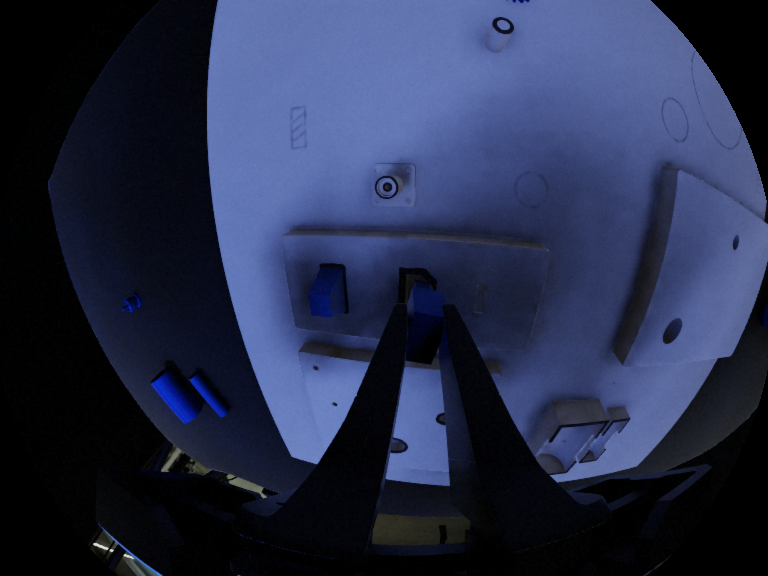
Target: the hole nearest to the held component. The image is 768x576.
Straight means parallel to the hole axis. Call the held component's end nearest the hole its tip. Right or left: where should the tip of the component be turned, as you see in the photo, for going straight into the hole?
right
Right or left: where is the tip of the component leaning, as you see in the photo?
left
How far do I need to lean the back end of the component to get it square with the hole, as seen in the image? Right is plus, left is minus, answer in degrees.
-8°
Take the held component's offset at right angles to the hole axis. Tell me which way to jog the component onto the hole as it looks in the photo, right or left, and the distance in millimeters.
Left, 1.5 millimeters
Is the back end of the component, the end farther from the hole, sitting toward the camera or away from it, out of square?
Away from it
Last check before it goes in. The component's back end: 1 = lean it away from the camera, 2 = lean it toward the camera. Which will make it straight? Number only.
2
